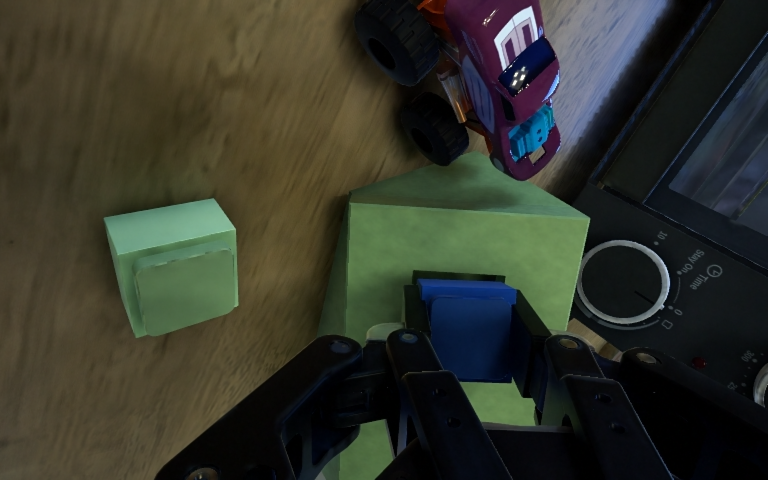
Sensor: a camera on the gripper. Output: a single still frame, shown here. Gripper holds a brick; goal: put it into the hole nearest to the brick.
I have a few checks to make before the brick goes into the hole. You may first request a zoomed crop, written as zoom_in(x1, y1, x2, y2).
zoom_in(400, 250, 570, 420)
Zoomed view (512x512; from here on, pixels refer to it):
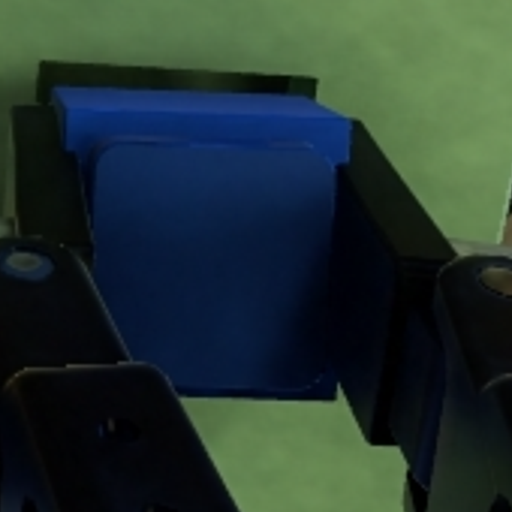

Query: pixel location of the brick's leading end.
[171, 217]

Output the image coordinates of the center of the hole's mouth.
[163, 195]

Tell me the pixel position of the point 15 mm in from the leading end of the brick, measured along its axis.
[194, 246]

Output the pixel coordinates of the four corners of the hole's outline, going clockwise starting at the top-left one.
[39, 60], [318, 77], [279, 322], [16, 307]

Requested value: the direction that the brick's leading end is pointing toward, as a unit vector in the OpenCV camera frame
[-0.01, -0.04, 1.00]

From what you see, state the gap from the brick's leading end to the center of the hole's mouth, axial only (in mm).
6.3

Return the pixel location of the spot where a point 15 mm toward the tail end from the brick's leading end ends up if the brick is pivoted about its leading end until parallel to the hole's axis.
[191, 280]

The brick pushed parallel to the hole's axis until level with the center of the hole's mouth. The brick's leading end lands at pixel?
[164, 194]

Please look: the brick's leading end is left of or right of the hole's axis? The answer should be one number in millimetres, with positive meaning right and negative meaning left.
0.2

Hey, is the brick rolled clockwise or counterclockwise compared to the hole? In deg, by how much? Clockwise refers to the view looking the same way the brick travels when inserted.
1° counterclockwise

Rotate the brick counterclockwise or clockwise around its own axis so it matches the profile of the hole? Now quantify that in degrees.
1° clockwise

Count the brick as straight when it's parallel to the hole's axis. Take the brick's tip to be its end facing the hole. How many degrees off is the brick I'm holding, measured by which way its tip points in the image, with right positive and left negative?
-6°

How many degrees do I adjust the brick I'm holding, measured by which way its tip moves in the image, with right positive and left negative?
6°

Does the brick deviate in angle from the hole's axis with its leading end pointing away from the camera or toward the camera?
Away

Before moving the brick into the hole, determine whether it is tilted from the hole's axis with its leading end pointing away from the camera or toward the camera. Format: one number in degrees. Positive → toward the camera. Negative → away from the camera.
-15

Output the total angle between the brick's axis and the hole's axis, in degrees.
16
